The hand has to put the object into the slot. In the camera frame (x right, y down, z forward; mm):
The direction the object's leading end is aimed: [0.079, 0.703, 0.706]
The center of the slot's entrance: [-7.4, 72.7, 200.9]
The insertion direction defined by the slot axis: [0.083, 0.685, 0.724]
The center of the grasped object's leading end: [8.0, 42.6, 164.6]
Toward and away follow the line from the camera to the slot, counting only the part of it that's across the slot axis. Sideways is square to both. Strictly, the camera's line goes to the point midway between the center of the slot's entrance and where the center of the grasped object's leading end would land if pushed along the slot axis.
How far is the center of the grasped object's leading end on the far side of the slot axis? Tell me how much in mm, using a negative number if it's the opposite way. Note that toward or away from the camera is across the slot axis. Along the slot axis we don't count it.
-6.2
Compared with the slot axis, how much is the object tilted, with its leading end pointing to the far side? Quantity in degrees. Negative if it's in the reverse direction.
-1
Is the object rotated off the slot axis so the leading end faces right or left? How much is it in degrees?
0°
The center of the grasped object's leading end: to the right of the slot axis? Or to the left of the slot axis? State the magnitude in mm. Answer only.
right, 18.5 mm
